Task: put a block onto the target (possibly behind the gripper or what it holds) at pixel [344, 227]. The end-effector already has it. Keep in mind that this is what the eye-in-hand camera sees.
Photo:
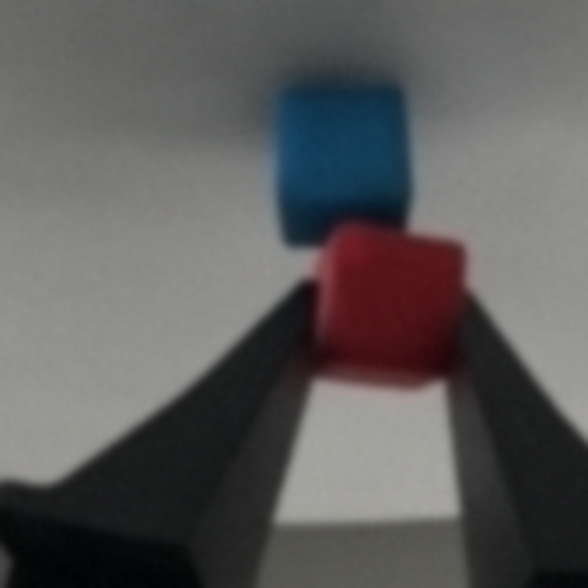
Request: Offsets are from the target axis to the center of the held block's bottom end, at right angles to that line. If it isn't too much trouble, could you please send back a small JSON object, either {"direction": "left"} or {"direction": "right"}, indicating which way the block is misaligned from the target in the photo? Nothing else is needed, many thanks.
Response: {"direction": "right"}

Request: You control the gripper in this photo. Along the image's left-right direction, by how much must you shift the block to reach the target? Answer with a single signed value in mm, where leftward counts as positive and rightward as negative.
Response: +8.3 mm

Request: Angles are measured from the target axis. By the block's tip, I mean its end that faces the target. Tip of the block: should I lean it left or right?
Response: Left.

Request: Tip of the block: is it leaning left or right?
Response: Right.

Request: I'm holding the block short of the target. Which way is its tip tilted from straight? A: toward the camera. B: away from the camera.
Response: A

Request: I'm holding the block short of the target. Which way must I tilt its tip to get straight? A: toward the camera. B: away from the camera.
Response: B

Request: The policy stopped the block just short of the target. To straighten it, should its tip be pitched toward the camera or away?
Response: Its tip should be pitched away from the camera.
